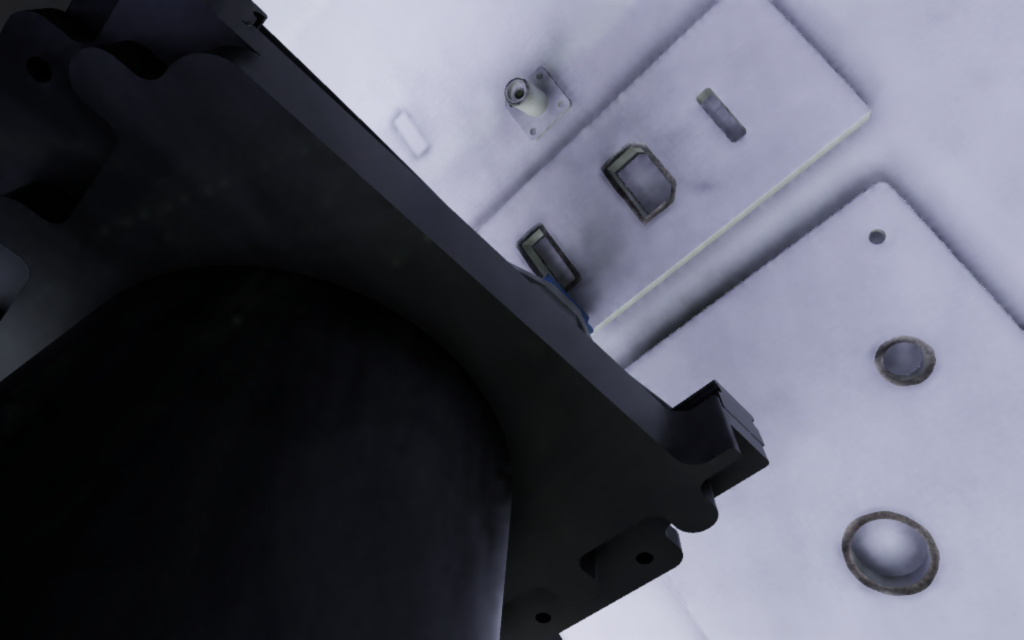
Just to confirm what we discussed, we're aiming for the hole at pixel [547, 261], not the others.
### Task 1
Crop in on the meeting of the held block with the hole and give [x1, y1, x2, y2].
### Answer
[460, 150, 690, 380]
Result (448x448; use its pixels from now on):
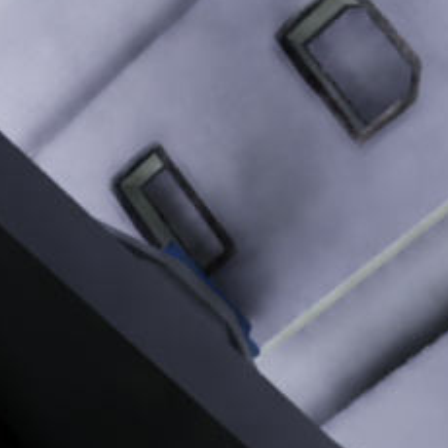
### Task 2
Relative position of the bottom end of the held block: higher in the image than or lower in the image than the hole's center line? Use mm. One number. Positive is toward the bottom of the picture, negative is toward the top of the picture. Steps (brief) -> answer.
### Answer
Leading end at [196, 296], hole at [170, 216]
Gap along the axis ≈ 5.1 mm
Pushed straight in, it lands at [209, 295]
Its miss has a component of 78.2 px toward the bottom of the picture
Scale that way ≈ 6.29 px/mm
Offset = 78.2 / 6.29 = 12.4 mm
Final answer: 12.4
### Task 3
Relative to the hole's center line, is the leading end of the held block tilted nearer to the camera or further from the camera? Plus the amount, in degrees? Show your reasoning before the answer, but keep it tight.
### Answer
Leading end at [196, 296]
10 mm back along its center line: [189, 318]
If it were straight, that would be at [171, 297]
The difference has a component of 15.7 px nearer to the camera
At about 6.26 px/mm, that's 15.7 / 6.26 = 2.5 mm
Its back end leans asin(2.5 / 10) = 14° that way, so its leading end points further from the camera
Final answer: Further, 14°
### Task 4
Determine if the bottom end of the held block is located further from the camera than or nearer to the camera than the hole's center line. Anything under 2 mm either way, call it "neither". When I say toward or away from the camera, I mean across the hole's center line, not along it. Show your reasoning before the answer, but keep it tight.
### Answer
Leading end at [196, 296], hole at [170, 216]
Gap along the axis ≈ 5.1 mm
Pushed straight in, it lands at [209, 295]
Its miss has a component of 40.1 px nearer to the camera
Scale that way ≈ 5.82 px/mm
Offset = 40.1 / 5.82 = 6.9 mm
Final answer: Nearer
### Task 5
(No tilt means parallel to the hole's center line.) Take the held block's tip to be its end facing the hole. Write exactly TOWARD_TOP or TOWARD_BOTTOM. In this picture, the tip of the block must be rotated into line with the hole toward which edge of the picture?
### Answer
TOWARD_BOTTOM
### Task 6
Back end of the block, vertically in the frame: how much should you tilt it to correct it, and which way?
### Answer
18°, up
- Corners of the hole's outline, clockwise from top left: [116, 185], [153, 150], [226, 249], [187, 282]
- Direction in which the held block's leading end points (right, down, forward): [0.19, -0.36, 0.92]
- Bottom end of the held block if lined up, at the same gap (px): [157, 215]
